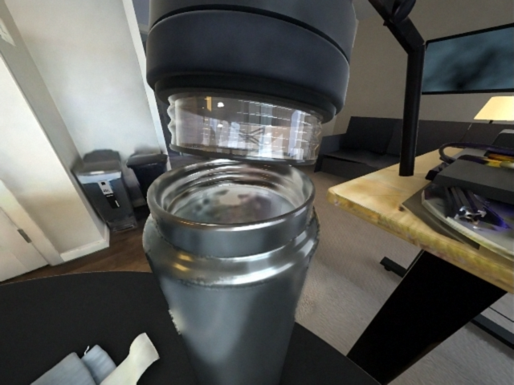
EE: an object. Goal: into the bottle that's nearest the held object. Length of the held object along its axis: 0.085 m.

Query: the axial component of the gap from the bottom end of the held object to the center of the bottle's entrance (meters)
0.0093 m
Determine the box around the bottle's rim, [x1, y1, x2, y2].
[154, 158, 310, 223]
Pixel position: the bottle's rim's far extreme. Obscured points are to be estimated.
(237, 158)
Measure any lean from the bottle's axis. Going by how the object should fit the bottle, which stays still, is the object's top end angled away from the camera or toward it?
The top end is angled 10 degrees away from the camera.
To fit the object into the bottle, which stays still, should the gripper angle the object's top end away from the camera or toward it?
Angle the top end 10 degrees toward the camera.
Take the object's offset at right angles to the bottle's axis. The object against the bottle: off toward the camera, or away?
away
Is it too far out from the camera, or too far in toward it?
Too far out from the camera, 7.8 mm.
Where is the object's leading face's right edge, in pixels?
(309, 161)
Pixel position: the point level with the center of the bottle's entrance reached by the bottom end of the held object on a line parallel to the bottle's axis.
(245, 172)
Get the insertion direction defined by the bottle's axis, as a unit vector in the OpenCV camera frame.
[-0.03, 0.88, 0.47]
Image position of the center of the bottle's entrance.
(236, 177)
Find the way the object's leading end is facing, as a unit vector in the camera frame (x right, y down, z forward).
[-0.11, 0.95, 0.29]
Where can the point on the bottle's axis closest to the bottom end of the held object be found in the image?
(235, 159)
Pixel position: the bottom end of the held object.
(245, 154)
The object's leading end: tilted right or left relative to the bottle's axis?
left
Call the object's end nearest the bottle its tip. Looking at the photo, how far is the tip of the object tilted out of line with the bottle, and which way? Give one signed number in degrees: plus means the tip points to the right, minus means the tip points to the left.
-6°
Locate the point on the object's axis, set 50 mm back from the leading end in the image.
(256, 31)
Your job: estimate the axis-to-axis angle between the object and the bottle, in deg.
12°
